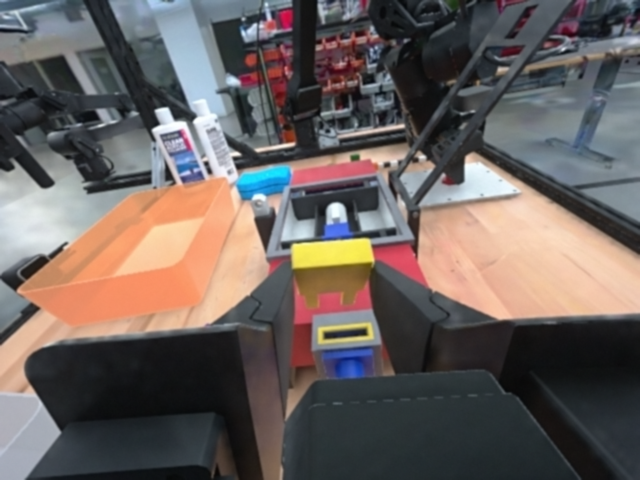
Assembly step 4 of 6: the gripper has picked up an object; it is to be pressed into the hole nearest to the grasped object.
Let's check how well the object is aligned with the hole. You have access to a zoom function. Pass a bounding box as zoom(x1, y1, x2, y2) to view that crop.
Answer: zoom(220, 130, 450, 360)
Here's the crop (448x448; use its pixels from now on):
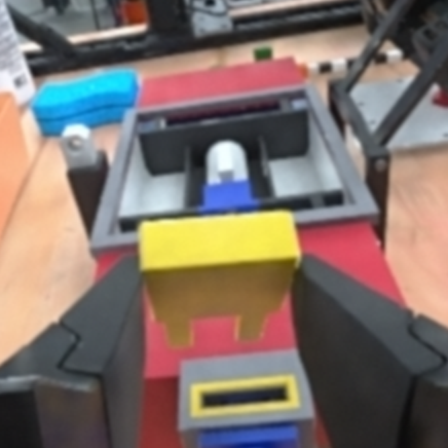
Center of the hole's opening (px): (243, 395)
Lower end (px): (213, 341)
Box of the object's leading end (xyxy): [171, 334, 256, 349]
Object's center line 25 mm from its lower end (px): (215, 309)
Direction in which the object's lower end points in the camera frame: [0.02, 0.53, 0.85]
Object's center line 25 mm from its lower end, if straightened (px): (200, 277)
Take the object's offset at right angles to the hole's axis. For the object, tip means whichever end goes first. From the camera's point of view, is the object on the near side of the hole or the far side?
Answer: The near side.
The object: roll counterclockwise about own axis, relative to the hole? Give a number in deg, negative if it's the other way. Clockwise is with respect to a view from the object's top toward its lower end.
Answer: 3
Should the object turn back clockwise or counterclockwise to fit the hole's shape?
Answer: clockwise
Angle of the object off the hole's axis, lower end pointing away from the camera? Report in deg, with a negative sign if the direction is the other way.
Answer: 24
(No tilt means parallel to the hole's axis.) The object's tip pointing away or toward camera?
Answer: away
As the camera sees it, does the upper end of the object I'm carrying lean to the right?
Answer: Yes
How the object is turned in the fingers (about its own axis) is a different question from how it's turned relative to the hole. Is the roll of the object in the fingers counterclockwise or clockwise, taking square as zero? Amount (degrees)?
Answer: 2 degrees counterclockwise
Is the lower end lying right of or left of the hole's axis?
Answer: Left
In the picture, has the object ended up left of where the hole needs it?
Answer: Yes
